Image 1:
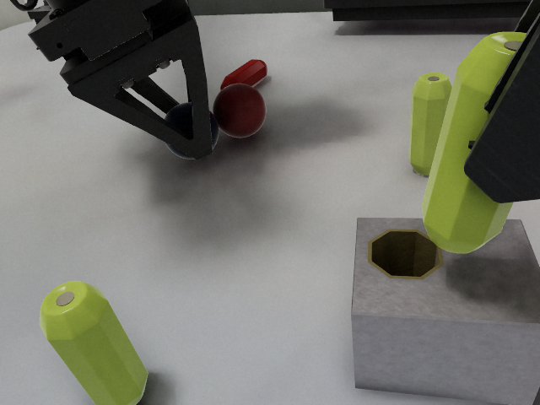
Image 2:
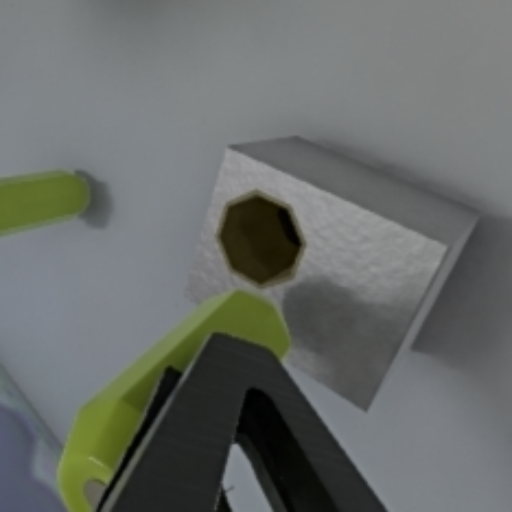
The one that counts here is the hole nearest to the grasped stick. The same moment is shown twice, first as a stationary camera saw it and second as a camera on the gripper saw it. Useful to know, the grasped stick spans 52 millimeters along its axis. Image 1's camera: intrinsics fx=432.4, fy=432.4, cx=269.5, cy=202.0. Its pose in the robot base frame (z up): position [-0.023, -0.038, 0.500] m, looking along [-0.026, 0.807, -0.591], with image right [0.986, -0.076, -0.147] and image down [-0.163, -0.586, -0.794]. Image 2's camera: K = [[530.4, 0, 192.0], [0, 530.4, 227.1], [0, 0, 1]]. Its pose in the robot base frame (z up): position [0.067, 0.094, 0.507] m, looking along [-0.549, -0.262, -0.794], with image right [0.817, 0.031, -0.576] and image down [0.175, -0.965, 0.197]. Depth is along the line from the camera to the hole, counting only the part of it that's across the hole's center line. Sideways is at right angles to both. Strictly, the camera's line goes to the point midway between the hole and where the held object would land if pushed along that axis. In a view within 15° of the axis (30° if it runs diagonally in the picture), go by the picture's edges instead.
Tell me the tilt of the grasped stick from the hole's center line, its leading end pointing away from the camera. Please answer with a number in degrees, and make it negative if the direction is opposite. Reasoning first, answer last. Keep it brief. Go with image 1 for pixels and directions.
If it were straight, the grasped stick would be seen about 49° from end-on
It's seen about 49° from end-on
Its back end leans 49 - 49 = 0°
Answer: 0
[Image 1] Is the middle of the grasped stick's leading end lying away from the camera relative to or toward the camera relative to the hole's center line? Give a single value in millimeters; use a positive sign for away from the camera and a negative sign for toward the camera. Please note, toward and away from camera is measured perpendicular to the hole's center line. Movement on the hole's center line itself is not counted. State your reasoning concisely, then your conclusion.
Image 1: leading end at (453, 236), hole at (404, 252)
Image 2: leading end at (255, 321), hole at (258, 240)
Let g be the gap along the axis, d the offset away from image 1's camera, and s the offset to the right in image 1
s ≈ 12.8 mm
In image 1 it looks 5.2 mm out along the axis: 0.72 g + 0.69 d - 0.04 s = 5.2
In image 2 it looks 7.5 mm out along the axis: 0.52 g - 0.71 d - 0.48 s = 7.5
Solving: g = 15.5 mm, d = -7.9 mm
Answer: -7.9
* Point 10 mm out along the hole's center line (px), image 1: (405, 228)
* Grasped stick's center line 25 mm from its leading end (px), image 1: (479, 159)
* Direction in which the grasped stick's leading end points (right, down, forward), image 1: [0.03, 0.77, 0.64]
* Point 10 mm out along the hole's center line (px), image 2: (236, 250)
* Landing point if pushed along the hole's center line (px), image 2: (288, 298)
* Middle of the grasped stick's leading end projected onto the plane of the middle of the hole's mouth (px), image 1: (447, 276)
